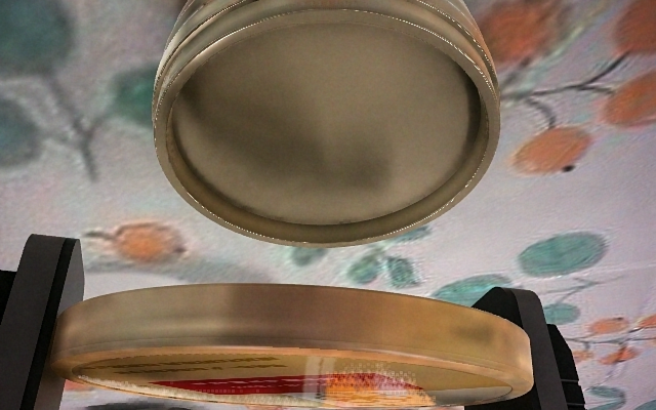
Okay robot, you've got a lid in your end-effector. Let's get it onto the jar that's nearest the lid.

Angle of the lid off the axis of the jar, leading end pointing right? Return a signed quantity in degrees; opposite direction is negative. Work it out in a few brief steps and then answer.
Leading end at (296, 344)
10 mm back along its center line: (293, 406)
If it were straight, that would be at (296, 403)
The difference has a component of 4.1 px left
At about 6.25 px/mm, that's 4.1 / 6.25 = 0.7 mm
Its tail end leans asin(0.7 / 10) = 4° that way, so its leading end points right
So: 4
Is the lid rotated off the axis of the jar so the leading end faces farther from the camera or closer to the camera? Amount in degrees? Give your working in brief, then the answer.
Leading end at (296, 344)
10 mm back along its center line: (293, 406)
If it were straight, that would be at (296, 403)
The difference has a component of 4.9 px farther from the camera
At about 2.1 px/mm, that's 4.9 / 2.1 = 2.3 mm
Its tail end leans asin(2.3 / 10) = 13° that way, so its leading end points closer to the camera
So: 13° closer
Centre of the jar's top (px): (328, 156)
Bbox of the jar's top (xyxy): [153, 10, 501, 248]
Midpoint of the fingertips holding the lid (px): (295, 278)
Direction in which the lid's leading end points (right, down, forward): [0.03, -0.92, 0.40]
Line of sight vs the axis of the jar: 48°
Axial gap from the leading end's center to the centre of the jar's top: 41.9 mm
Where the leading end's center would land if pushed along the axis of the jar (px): (296, 158)
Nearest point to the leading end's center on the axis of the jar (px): (336, 342)
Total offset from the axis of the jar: 6.8 mm
